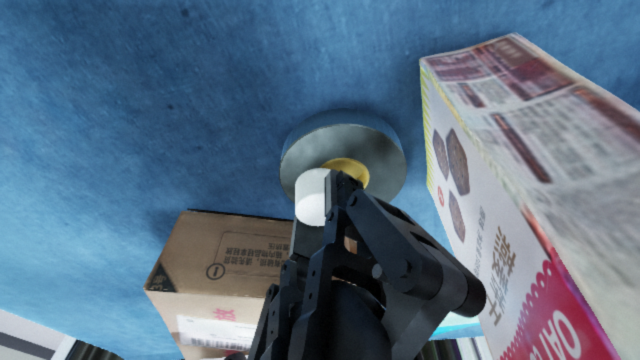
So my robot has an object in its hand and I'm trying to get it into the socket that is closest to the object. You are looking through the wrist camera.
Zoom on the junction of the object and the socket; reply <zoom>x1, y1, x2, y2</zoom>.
<zoom>220, 100, 410, 290</zoom>
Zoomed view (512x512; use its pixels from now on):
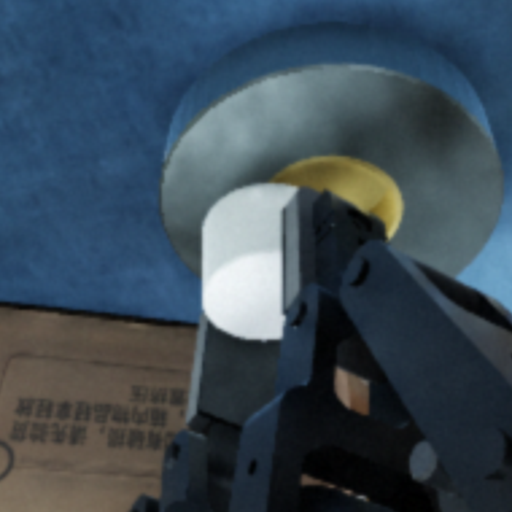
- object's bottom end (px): (264, 226)
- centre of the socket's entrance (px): (329, 213)
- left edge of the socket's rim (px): (262, 213)
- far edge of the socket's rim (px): (328, 259)
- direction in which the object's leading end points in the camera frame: [-0.11, -0.71, 0.69]
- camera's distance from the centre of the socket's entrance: 19.5 cm
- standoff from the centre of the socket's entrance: 4.6 mm
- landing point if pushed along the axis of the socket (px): (264, 214)
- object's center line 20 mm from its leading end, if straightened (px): (262, 286)
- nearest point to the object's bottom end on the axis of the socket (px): (330, 225)
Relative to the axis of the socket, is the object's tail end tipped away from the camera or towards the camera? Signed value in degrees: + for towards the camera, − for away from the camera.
-3
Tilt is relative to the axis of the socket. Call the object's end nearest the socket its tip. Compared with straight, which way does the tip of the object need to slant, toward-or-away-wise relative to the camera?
Away from the camera
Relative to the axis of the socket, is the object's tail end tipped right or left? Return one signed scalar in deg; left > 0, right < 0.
-7
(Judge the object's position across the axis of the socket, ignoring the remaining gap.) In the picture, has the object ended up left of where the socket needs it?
Yes
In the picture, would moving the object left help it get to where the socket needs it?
No
